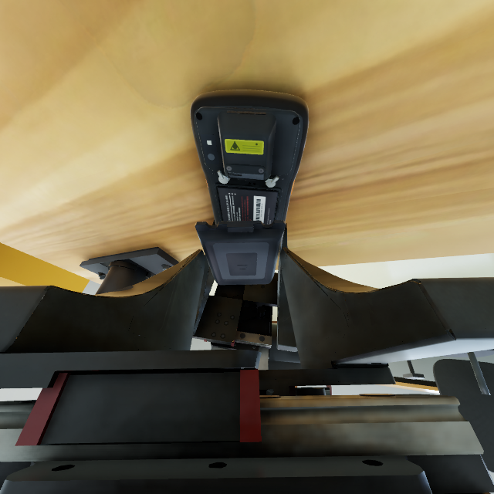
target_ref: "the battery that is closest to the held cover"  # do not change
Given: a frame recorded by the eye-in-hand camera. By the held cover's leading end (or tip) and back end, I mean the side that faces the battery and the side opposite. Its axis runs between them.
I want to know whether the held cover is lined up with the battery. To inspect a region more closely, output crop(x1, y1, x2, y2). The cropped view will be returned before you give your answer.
crop(160, 150, 320, 310)
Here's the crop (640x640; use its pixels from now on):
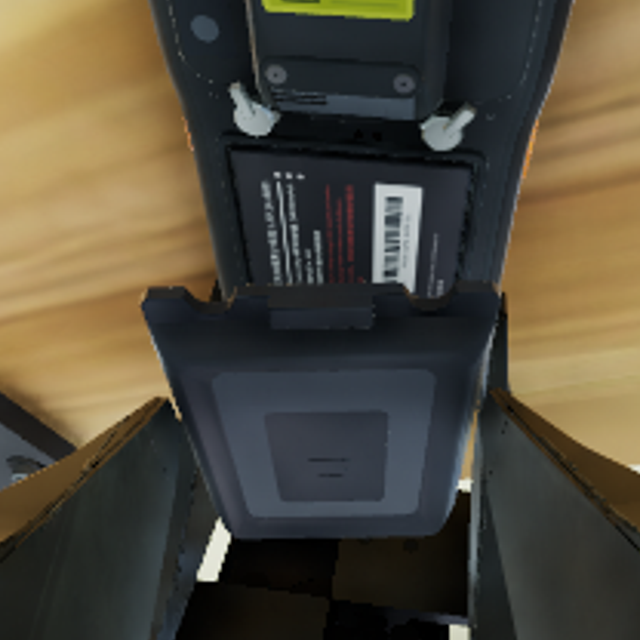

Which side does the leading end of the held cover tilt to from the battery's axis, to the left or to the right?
left

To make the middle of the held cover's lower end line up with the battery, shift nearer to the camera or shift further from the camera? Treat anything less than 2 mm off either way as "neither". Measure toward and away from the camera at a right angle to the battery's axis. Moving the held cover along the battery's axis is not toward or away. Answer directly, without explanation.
neither

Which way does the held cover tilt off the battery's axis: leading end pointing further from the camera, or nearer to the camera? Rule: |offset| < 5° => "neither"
neither

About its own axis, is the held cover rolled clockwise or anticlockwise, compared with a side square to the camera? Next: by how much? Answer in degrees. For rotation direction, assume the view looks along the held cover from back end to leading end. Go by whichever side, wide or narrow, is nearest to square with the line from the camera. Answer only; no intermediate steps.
anticlockwise, 1.9°

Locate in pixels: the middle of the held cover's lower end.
(329,424)

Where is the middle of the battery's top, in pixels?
(351,283)

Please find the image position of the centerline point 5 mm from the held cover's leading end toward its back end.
(329,445)

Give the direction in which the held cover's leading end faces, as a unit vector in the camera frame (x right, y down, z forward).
[-0.01, -0.83, 0.55]

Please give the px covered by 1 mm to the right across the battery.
4.2

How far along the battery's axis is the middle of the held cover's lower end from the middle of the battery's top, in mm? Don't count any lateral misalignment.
39 mm

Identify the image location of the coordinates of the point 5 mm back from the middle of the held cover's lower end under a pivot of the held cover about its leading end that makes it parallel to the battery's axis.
(325,445)

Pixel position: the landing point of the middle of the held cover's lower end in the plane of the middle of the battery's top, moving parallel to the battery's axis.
(353,283)

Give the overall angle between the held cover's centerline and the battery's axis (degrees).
8.5°
